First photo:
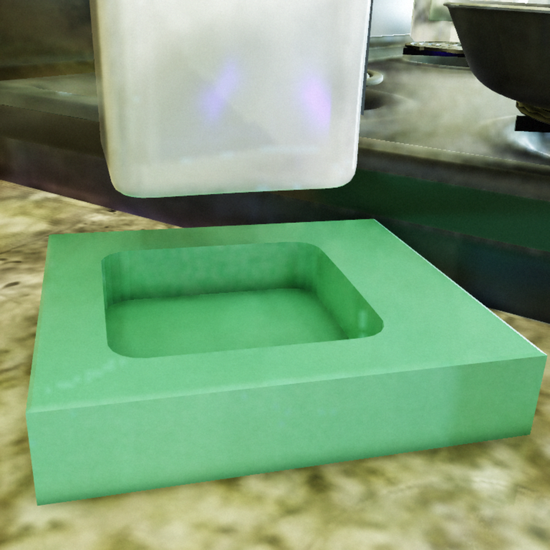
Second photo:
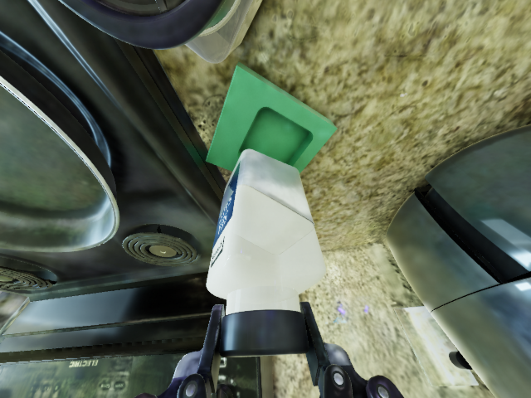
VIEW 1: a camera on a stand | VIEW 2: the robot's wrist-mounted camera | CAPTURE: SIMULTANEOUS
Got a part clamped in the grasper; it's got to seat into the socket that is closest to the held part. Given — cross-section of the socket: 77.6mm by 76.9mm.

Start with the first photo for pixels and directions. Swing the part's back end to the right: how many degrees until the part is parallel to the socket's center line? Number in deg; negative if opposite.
1
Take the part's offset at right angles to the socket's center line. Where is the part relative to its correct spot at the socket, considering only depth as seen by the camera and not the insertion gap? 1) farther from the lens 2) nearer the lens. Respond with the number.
1
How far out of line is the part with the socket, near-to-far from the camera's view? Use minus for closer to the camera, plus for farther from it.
+35 mm
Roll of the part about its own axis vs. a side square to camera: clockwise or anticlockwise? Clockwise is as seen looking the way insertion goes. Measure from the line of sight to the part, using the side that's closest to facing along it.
Anticlockwise
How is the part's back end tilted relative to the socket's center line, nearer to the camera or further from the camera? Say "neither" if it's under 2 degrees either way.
neither
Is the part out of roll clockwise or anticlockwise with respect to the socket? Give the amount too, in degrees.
1 degree anticlockwise
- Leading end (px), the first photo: [220, 167]
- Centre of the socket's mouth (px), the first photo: [232, 288]
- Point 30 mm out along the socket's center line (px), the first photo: [233, 194]
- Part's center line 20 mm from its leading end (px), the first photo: [219, 107]
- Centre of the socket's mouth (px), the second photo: [274, 147]
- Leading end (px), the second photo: [260, 179]
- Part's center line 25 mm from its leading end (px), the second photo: [261, 193]
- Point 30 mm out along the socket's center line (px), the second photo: [275, 159]
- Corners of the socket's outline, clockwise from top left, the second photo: [260, 102], [316, 134], [283, 178], [235, 158]
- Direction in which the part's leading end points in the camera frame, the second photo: [-0.04, -0.73, 0.69]
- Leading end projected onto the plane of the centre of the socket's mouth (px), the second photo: [260, 166]
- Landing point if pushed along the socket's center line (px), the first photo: [219, 249]
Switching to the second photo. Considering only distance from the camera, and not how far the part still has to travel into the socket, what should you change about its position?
Move it closer to the camera
